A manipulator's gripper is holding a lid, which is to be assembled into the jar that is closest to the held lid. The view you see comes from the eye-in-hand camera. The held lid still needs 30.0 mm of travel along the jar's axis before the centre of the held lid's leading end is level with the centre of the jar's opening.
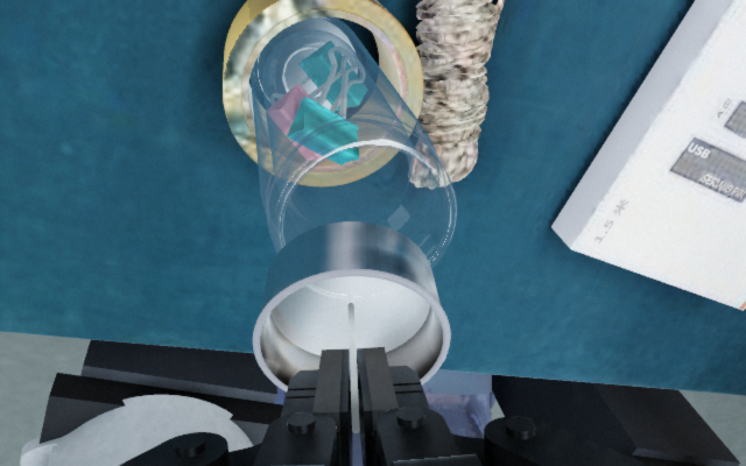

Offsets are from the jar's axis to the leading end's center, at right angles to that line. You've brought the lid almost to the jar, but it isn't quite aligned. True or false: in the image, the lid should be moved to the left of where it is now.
False
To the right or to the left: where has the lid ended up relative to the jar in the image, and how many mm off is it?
To the left, 11 mm
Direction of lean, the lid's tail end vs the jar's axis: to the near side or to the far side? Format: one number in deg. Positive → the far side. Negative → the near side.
+4.8
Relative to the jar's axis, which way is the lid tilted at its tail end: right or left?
left
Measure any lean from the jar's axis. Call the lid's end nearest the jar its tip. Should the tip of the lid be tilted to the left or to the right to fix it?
The tip should be tilted to the left.
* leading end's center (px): x=350, y=288
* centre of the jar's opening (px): x=367, y=225
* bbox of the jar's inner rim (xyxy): [283, 147, 447, 294]
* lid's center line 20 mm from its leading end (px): x=352, y=340
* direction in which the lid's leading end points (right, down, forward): [-0.06, -0.60, 0.79]
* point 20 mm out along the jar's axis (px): x=379, y=258
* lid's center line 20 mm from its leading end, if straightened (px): x=362, y=333
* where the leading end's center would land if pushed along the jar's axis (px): x=335, y=235
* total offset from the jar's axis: 11 mm
